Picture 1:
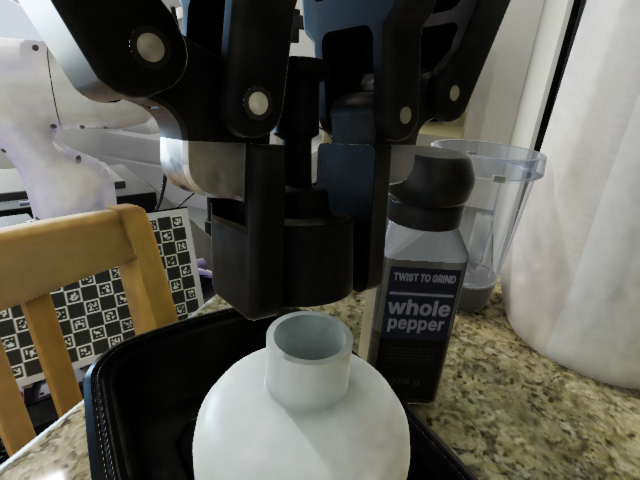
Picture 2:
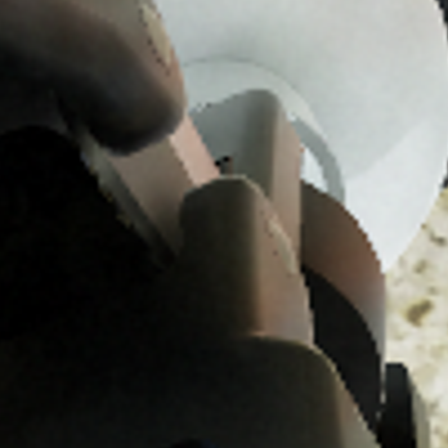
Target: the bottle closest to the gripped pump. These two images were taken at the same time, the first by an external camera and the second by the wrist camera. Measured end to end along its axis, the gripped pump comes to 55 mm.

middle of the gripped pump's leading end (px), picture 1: x=299, y=288
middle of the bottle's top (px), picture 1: x=309, y=335
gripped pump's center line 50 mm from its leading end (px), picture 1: x=296, y=86
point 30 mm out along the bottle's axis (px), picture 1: x=316, y=235
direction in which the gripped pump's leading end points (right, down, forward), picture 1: [0.00, 0.98, 0.21]
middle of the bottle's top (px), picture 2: x=233, y=206
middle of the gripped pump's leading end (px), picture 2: x=245, y=294
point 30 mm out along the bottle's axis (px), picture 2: x=268, y=328
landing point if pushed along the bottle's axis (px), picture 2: x=230, y=237
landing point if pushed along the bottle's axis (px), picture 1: x=297, y=335
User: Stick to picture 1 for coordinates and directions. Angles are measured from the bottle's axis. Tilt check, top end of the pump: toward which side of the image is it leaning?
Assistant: Left
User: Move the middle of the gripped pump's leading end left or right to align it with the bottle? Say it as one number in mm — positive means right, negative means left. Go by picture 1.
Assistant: 4
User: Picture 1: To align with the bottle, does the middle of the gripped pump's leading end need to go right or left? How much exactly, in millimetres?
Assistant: right, 4 mm
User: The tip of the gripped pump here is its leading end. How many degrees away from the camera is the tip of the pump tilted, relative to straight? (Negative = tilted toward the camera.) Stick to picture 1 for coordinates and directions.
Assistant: -11°
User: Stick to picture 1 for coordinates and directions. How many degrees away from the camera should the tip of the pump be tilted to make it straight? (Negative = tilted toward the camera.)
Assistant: 11°
